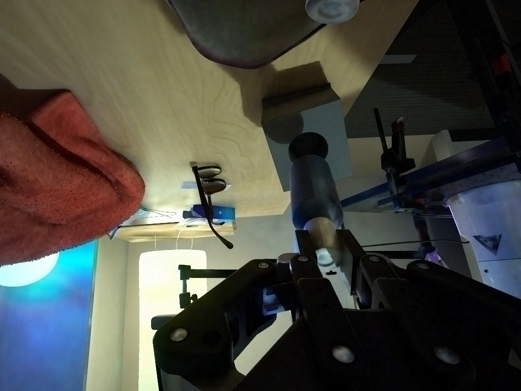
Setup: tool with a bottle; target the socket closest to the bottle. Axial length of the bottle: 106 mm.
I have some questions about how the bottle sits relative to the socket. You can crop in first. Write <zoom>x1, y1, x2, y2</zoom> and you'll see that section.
<zoom>190, 70, 410, 290</zoom>
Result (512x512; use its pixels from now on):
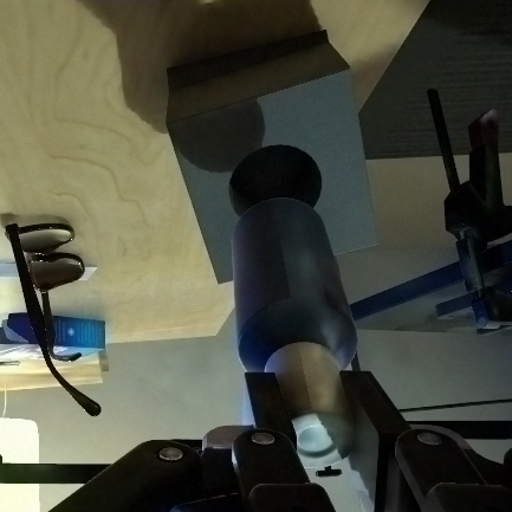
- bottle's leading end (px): (277, 236)
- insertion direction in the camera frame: [0.04, -0.54, 0.84]
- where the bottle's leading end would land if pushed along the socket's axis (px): (269, 202)
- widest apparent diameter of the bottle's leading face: 92 px
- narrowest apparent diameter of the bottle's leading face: 77 px
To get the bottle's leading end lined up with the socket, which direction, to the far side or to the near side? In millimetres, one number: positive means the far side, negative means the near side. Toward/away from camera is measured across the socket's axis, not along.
-5.6
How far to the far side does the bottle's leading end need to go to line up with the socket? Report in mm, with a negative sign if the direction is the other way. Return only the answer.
-5.6
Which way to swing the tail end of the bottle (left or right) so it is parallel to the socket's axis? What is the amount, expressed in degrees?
1° right
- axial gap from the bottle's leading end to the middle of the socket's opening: 31.4 mm
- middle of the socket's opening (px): (274, 188)
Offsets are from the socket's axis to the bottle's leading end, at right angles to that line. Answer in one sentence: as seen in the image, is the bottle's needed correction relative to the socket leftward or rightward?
Its needed correction is rightward.
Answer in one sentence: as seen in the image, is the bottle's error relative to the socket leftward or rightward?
Its error is leftward.
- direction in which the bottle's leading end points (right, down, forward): [0.05, -0.55, 0.83]
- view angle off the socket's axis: 25°
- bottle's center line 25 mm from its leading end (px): (284, 270)
